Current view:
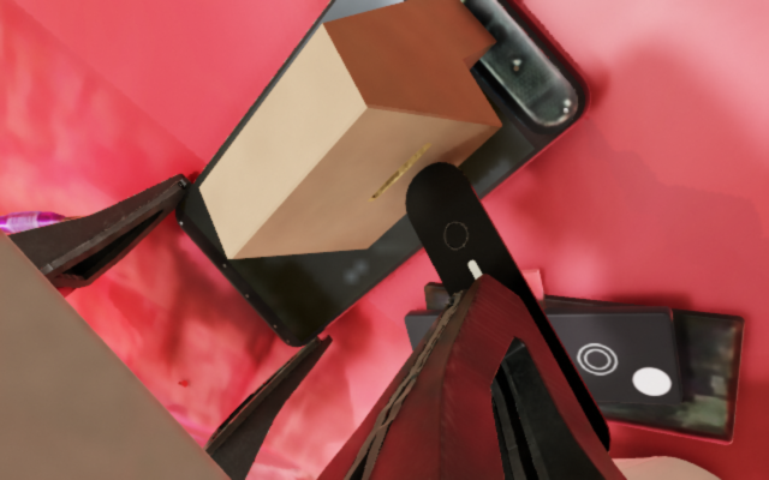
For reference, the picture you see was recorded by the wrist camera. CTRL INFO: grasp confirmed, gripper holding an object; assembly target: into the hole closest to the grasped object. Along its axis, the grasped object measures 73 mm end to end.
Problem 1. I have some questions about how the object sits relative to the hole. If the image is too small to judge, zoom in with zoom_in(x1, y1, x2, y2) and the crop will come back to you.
zoom_in(300, 100, 520, 320)
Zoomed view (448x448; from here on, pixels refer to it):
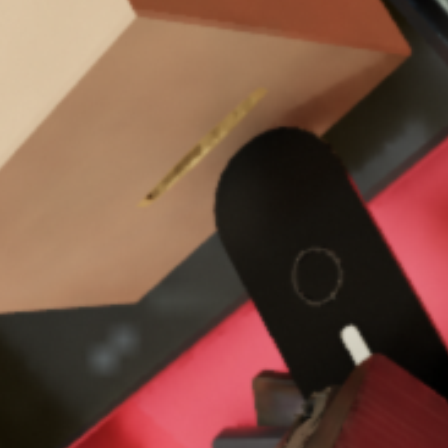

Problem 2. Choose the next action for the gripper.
Shift the object 5.0 mm left and 3.3 mm toward the camera. Then push it straight in.
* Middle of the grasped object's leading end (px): (248, 144)
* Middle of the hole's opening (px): (200, 150)
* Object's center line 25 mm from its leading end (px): (351, 332)
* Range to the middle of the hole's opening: 15.2 cm
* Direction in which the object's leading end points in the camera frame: [-0.43, -0.85, 0.32]
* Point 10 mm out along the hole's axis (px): (240, 224)

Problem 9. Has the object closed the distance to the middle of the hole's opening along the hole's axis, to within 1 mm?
Yes
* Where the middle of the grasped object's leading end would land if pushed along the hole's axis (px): (245, 139)
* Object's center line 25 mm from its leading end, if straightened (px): (351, 331)
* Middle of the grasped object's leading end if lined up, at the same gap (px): (203, 155)
